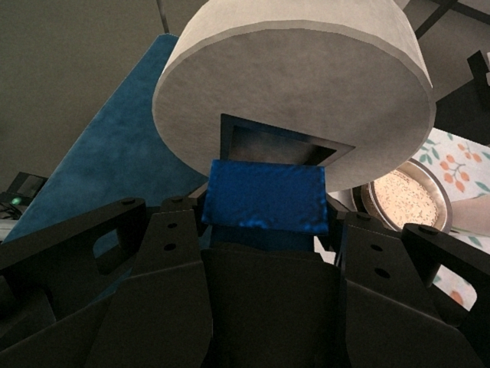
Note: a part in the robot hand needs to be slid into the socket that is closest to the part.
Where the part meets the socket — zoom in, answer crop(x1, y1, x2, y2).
crop(240, 60, 440, 260)
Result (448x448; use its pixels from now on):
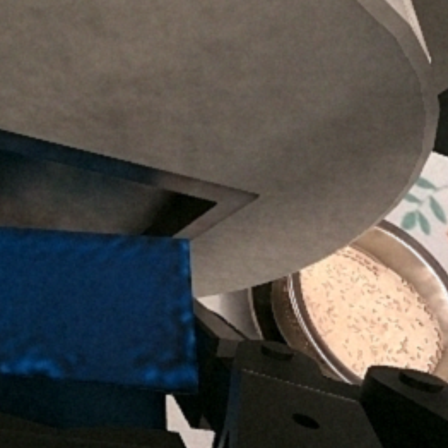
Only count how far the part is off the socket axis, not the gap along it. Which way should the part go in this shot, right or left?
It should go right.
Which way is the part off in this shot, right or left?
It's off to the left.
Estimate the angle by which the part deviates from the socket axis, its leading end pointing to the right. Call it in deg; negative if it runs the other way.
-3
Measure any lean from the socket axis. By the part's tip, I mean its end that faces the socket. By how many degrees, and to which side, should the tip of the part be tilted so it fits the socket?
3° to the right
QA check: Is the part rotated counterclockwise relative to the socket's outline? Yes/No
Yes
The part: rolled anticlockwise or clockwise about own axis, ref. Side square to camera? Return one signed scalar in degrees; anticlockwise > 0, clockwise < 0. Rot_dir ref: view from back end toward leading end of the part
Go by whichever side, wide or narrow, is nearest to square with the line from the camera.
-2
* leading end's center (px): (53, 272)
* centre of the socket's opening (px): (67, 229)
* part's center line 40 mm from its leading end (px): (45, 397)
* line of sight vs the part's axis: 70°
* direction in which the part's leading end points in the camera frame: [0.10, -0.94, 0.32]
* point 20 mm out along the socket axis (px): (61, 283)
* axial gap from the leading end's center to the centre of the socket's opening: 16.1 mm
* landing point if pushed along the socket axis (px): (59, 230)
